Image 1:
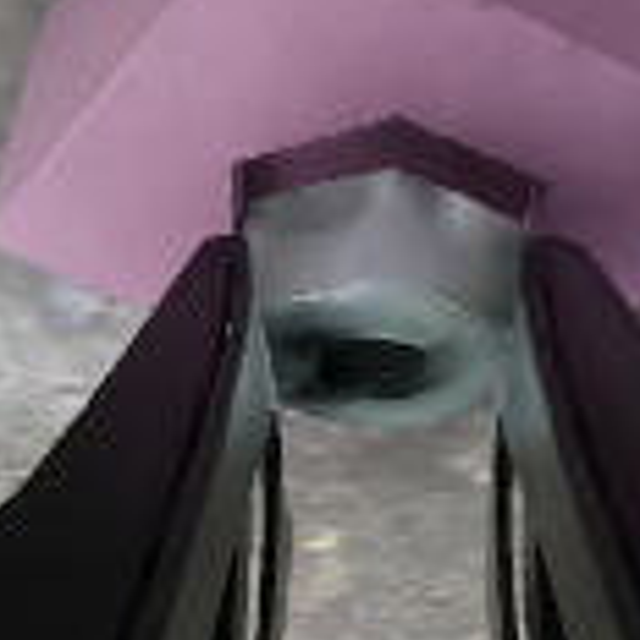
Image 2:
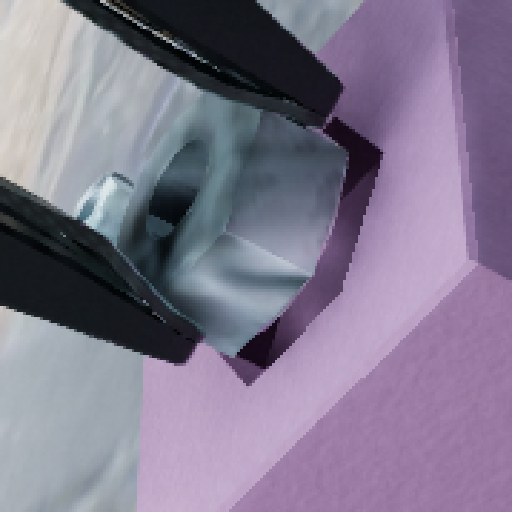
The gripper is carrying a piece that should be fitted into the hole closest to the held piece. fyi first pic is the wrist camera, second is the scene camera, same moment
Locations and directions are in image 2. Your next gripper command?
It's lined up and straight, so slide it straight in.
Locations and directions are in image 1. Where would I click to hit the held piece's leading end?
(384, 249)
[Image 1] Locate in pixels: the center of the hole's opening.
(385, 228)
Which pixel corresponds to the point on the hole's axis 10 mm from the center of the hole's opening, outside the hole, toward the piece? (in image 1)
(378, 346)
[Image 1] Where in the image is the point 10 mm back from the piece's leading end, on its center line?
(375, 370)
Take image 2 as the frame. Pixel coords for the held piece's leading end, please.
(277, 240)
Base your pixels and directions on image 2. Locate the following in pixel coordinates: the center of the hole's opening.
(292, 248)
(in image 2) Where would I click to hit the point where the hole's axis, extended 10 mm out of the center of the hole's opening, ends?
(192, 195)
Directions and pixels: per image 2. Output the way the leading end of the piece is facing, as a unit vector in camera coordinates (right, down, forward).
[0.81, 0.44, 0.38]
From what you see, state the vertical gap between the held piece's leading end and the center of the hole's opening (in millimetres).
1.6
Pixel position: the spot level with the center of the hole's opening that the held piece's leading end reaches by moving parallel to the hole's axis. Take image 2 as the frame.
(293, 248)
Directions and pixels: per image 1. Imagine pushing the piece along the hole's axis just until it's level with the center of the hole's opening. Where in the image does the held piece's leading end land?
(385, 230)
